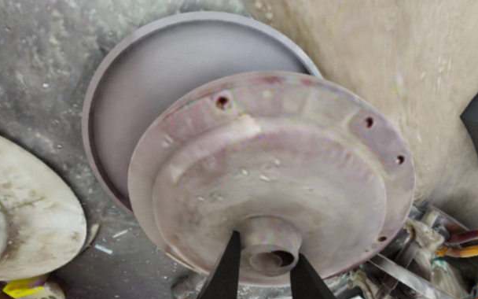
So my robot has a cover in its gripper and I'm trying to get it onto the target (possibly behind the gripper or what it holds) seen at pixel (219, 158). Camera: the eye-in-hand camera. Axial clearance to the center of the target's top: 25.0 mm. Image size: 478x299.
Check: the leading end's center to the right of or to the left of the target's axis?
Right
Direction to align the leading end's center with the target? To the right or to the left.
Left
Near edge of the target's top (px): [186, 12]
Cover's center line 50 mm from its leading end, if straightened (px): [280, 257]
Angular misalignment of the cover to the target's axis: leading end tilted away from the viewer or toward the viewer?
Toward
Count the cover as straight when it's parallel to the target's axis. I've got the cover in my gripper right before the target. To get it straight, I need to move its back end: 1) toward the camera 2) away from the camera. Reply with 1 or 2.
1
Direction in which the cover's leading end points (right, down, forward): [0.05, -0.54, 0.84]
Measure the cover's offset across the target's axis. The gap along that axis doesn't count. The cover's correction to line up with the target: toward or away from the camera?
Toward
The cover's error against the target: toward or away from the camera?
Away
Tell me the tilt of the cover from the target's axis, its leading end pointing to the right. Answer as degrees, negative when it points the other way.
10
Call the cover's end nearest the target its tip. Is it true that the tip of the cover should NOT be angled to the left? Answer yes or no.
no
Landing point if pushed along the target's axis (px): [258, 184]
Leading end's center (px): [264, 202]
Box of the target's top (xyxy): [81, 11, 334, 241]
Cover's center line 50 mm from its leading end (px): [265, 261]
